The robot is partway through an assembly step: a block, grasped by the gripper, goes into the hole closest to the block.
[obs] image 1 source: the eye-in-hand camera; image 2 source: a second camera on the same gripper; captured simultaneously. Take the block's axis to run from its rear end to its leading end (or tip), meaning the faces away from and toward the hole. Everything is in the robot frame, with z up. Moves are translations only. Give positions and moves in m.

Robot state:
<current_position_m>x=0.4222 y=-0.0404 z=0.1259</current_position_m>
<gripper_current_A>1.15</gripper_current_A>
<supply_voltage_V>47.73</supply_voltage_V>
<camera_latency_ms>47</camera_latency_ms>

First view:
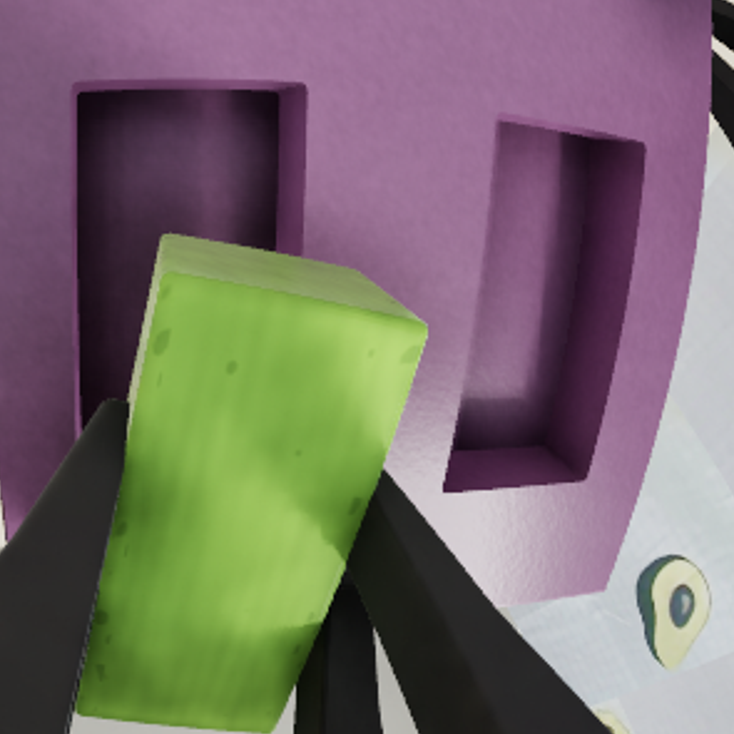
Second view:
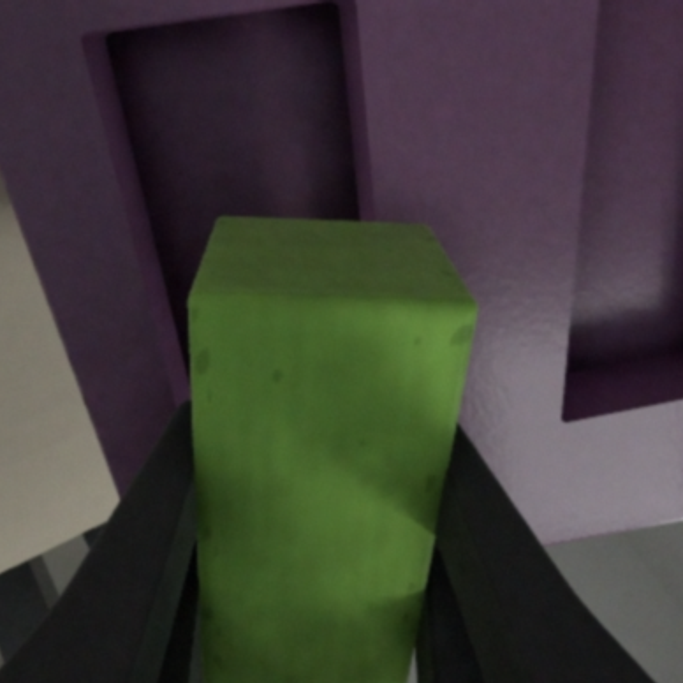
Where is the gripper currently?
x=0.4222 y=-0.0404 z=0.1259
